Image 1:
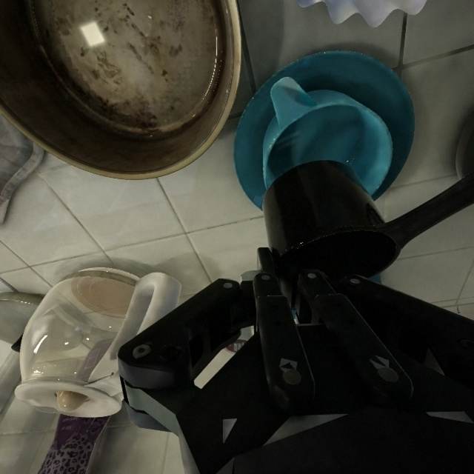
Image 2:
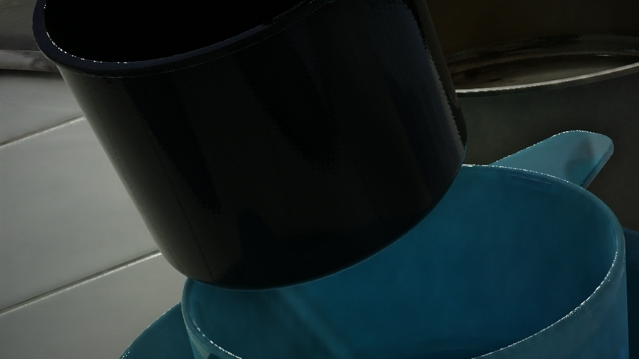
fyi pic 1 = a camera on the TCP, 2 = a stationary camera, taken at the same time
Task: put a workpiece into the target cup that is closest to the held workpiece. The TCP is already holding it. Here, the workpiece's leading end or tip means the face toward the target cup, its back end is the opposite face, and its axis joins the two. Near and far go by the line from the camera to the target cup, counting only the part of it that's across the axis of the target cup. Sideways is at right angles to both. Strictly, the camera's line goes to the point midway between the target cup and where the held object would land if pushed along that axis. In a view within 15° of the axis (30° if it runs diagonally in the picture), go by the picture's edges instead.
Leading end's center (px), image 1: [308, 196]
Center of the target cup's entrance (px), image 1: [326, 170]
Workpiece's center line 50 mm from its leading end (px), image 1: [328, 252]
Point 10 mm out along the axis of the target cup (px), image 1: [329, 176]
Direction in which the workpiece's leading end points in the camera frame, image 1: [-0.10, -0.80, 0.59]
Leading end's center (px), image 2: [314, 189]
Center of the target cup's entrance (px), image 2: [401, 263]
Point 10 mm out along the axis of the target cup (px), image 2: [395, 221]
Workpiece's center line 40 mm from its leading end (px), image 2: [247, 37]
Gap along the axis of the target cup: 15.2 mm
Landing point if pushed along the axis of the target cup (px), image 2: [325, 251]
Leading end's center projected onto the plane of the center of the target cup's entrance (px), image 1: [304, 185]

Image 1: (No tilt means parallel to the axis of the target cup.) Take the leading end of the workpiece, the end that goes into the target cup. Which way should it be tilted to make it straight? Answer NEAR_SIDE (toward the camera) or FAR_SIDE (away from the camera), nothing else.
FAR_SIDE

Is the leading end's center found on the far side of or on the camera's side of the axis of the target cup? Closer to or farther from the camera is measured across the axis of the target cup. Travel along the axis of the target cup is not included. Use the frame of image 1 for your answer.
Far side

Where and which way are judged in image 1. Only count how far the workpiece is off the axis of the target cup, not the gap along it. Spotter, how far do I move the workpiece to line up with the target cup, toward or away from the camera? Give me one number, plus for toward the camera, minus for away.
+4.9 mm

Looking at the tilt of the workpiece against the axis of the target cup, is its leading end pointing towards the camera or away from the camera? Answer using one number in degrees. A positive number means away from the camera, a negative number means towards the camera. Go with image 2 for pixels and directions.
8.2

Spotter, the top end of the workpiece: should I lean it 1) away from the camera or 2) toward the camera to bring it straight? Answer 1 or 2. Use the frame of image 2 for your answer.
1

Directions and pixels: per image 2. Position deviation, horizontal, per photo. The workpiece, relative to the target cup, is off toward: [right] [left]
Left

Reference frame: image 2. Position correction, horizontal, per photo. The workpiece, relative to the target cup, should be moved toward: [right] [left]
Right
